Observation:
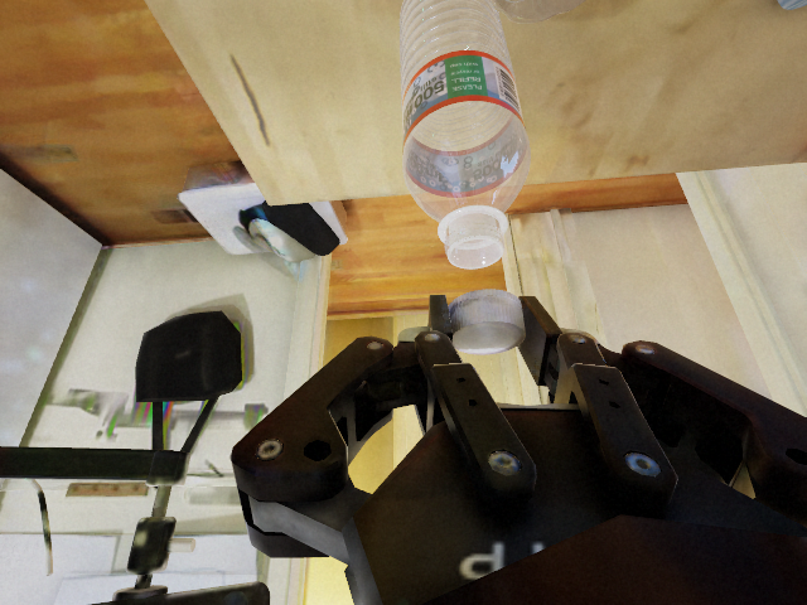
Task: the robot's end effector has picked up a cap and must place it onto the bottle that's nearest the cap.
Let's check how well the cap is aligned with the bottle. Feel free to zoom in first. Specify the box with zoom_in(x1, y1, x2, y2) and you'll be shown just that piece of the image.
zoom_in(430, 210, 580, 360)
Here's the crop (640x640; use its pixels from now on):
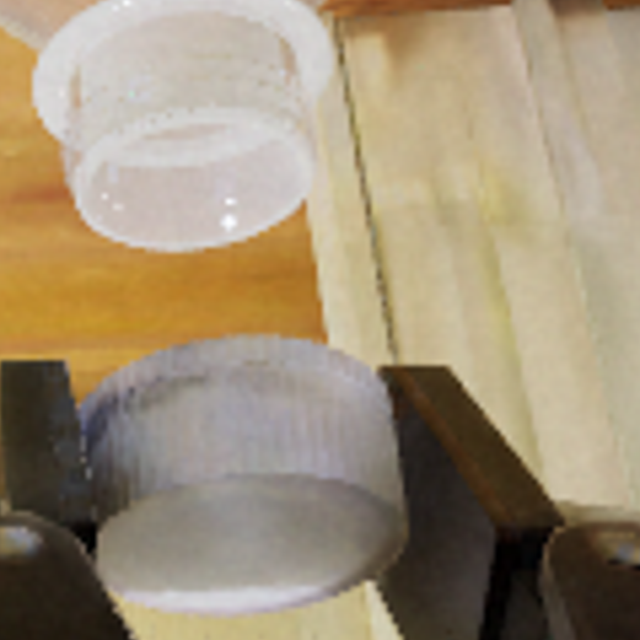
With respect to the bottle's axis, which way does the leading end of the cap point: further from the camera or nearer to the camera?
Further
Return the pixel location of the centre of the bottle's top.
(193, 187)
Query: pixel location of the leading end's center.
(228, 419)
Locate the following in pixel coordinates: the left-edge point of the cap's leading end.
(74, 435)
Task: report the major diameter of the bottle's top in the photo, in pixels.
242
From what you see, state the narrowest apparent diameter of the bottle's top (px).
131
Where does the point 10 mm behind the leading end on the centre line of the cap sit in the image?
(239, 509)
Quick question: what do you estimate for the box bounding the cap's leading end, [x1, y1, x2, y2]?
[73, 332, 388, 493]
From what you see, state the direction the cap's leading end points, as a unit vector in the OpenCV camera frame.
[0.01, -0.84, 0.54]
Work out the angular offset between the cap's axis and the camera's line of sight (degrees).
59
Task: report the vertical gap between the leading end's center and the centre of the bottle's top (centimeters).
2.69
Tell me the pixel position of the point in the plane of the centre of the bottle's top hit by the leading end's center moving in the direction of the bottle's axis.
(202, 190)
